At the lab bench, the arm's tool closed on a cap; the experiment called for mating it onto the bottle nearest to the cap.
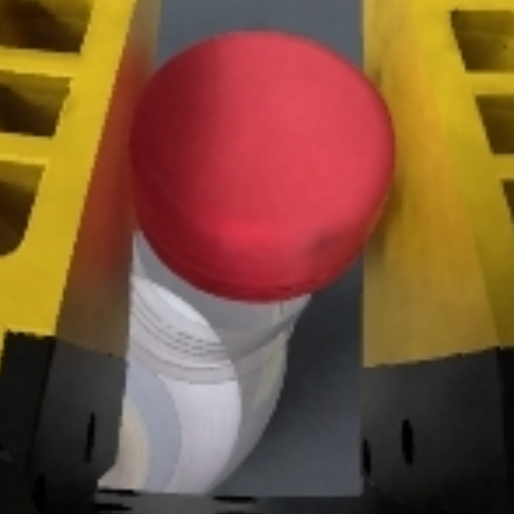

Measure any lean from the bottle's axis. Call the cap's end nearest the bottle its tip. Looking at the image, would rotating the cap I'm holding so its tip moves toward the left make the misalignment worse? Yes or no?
No
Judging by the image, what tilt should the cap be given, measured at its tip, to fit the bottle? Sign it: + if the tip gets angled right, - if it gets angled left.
-15°
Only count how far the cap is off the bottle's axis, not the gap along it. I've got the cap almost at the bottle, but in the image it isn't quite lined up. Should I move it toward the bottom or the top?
bottom
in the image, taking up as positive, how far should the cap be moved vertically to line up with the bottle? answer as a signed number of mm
-2.5 mm
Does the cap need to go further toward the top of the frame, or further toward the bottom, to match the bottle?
Further toward the bottom
